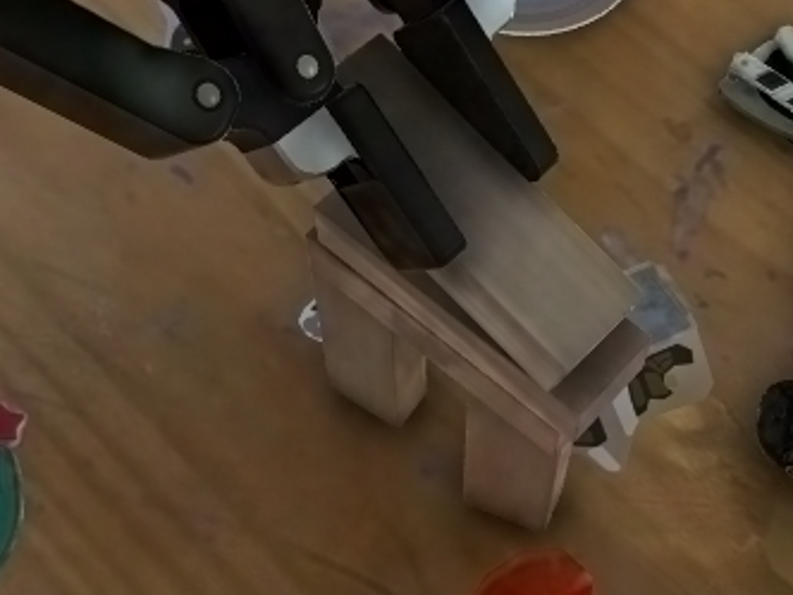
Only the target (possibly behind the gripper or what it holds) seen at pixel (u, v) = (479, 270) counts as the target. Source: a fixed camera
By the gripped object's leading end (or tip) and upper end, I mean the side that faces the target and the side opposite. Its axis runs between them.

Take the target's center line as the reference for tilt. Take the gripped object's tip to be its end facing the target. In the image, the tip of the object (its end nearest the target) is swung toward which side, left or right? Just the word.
left

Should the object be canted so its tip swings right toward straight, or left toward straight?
Right

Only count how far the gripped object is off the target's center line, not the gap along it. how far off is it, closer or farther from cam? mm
farther, 2.9 mm

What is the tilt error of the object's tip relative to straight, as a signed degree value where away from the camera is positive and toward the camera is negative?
+7°

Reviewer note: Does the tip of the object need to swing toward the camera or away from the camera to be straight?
The tip needs to swing 7° toward the camera.

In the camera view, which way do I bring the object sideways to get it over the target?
To the right

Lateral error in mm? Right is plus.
-5.3 mm

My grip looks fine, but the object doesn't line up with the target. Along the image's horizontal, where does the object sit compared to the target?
To the left of it.
